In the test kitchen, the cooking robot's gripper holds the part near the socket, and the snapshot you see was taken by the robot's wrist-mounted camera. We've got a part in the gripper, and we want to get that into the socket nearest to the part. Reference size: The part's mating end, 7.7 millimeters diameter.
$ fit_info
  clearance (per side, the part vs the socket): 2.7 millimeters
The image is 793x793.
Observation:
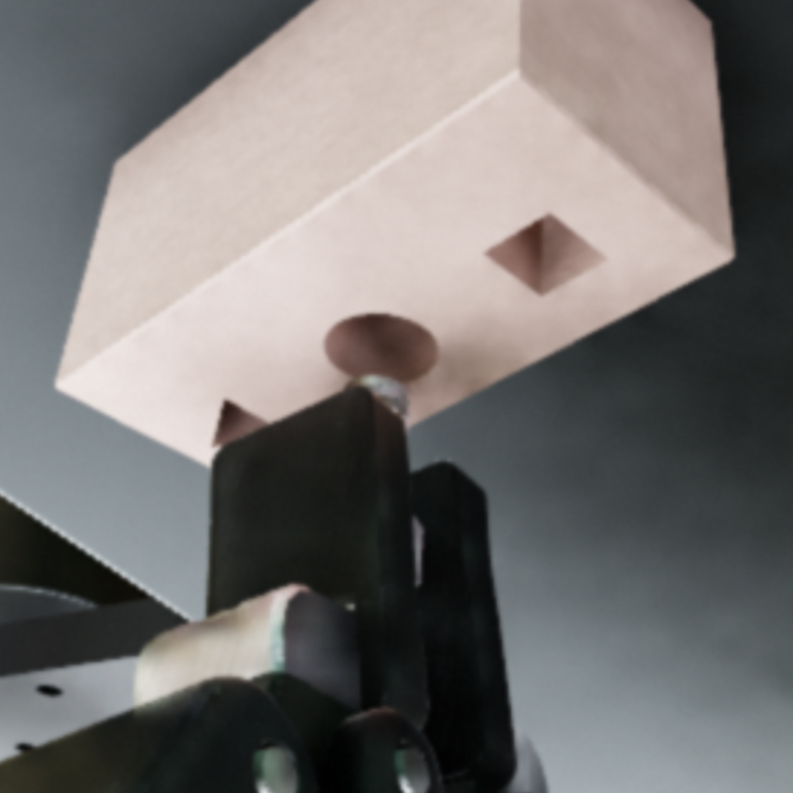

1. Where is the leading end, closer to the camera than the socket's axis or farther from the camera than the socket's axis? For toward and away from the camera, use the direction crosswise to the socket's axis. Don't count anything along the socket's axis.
farther
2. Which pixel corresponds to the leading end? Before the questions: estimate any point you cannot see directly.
(376, 394)
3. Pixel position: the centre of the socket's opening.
(381, 349)
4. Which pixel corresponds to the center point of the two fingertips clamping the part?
(348, 471)
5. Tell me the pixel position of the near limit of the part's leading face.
(378, 376)
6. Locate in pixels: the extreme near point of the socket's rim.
(385, 313)
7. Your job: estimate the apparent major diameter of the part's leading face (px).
67 px
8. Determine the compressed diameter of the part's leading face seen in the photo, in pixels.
35 px
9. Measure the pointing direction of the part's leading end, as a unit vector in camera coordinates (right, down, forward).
[0.02, -0.84, 0.55]
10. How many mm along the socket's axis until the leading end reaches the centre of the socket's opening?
1.7 mm
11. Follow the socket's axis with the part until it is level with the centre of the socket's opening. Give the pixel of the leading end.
(377, 382)
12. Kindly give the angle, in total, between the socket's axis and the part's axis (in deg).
3.2 degrees
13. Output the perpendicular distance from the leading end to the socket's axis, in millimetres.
6.4 mm
